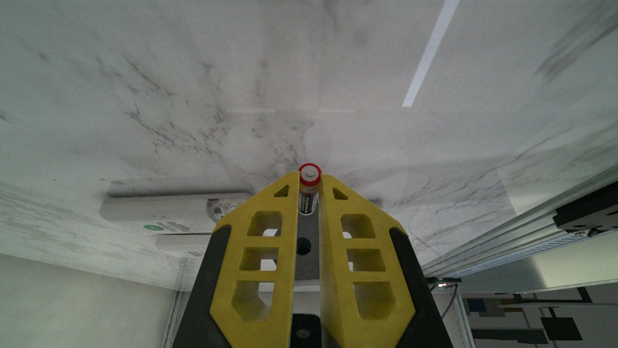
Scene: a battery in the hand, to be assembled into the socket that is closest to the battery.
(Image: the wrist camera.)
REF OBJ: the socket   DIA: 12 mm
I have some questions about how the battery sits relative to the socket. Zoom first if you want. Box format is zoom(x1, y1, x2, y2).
zoom(240, 130, 370, 260)
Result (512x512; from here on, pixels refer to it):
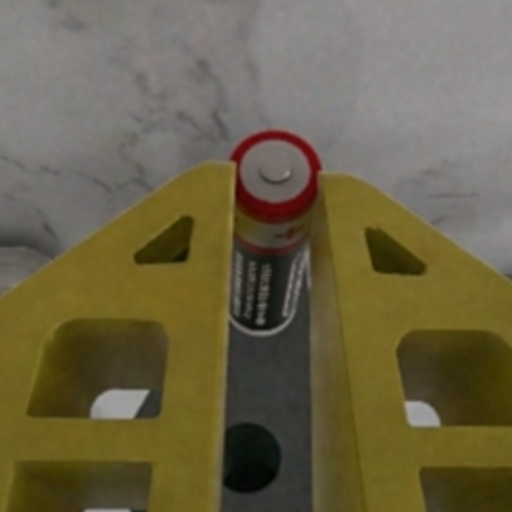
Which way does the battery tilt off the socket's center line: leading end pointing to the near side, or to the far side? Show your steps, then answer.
If it were straight, the battery would be seen about 23° from end-on
It's seen about 19° from end-on
Its rear end leans 23 - 19 = 4° to the near side, so its leading end points to the far side
So: Far side
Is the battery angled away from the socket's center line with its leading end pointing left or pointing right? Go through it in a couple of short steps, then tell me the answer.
Leading end at (259,303)
30 mm back along its center line: (269,221)
If it were straight, that would be at (253,203)
The difference has a component of 13.9 px right
At about 8.5 px/mm, that's 13.9 / 8.5 = 1.6 mm
Its rear end leans asin(1.6 / 30) = 3° that way, so its leading end points left
So: Left
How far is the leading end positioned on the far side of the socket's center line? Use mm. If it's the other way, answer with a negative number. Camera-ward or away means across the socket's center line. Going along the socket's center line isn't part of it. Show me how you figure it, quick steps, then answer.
Leading end at (259,303), socket at (246,457)
Gap along the axis ≈ 36.7 mm
Pushed straight in, it lands at (265,385)
Its miss has a component of 69.6 px to the far side
Scale that way ≈ 5.69 px/mm
Offset = 69.6 / 5.69 = 12.2 mm
So: 12.2
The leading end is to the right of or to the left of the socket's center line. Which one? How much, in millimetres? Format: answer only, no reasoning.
Right, 4.6 mm
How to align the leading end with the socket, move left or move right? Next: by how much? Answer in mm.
Left, 4.6 mm
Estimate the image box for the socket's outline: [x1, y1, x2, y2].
[211, 422, 281, 493]
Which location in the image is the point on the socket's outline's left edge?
(211,461)
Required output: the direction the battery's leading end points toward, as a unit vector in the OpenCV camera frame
[-0.05, 0.44, 0.90]
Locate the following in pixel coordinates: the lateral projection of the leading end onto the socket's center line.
(236,388)
